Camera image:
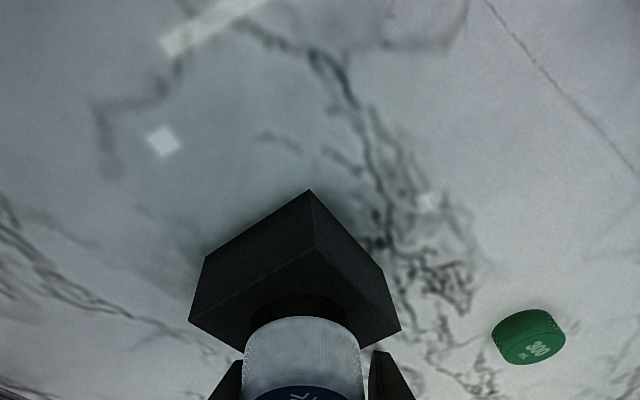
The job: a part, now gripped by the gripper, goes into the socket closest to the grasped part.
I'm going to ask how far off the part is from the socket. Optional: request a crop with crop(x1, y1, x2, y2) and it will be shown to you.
crop(190, 130, 460, 400)
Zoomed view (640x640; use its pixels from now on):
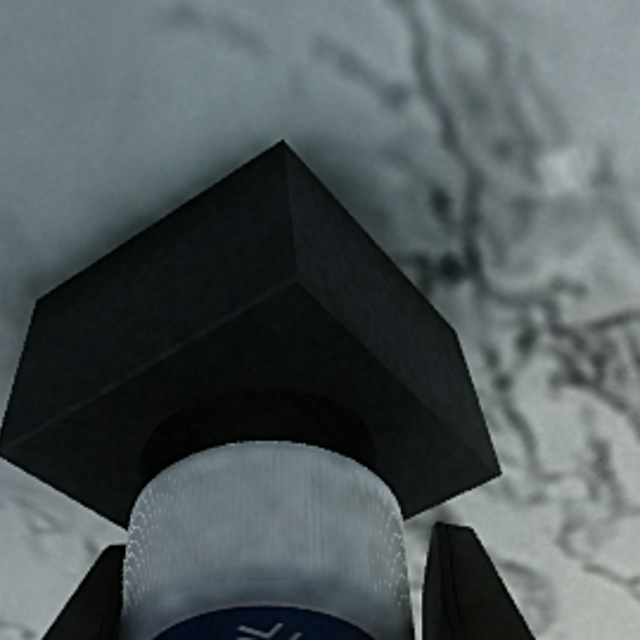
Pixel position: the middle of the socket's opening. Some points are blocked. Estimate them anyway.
[259, 466]
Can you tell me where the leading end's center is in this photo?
[267, 530]
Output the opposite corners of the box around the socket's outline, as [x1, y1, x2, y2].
[138, 388, 376, 533]
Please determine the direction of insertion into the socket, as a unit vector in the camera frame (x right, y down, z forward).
[-0.09, -0.57, 0.82]
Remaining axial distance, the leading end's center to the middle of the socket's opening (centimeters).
1.41 cm
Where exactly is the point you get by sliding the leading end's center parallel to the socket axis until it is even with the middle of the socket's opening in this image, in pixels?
[262, 425]
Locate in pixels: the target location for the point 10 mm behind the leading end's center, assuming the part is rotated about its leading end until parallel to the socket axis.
[271, 623]
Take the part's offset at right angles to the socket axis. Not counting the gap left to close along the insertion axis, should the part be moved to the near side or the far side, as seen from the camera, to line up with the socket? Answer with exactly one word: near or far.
far
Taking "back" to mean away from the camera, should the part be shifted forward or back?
back
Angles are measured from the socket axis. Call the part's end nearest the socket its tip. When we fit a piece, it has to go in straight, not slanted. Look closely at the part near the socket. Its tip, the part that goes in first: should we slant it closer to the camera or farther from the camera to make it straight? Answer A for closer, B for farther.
A
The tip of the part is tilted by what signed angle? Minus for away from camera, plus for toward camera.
-3.6°
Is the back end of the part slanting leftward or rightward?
It slants leftward.
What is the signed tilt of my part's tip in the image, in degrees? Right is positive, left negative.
3.7°
